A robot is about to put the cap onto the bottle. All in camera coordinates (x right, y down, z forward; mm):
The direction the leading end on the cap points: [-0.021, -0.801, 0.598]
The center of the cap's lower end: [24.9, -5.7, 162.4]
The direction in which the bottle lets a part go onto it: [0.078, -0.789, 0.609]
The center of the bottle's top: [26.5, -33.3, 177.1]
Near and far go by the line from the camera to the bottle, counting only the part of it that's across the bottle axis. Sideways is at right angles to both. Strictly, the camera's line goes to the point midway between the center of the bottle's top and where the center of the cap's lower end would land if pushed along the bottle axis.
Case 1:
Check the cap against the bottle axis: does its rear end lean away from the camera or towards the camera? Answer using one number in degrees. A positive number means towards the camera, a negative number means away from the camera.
-2
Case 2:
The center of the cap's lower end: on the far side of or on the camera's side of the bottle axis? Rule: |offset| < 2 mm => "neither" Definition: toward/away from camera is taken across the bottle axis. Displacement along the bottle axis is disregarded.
Far side
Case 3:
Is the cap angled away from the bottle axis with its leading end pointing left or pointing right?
Left
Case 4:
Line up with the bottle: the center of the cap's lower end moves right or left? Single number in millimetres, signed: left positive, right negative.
0
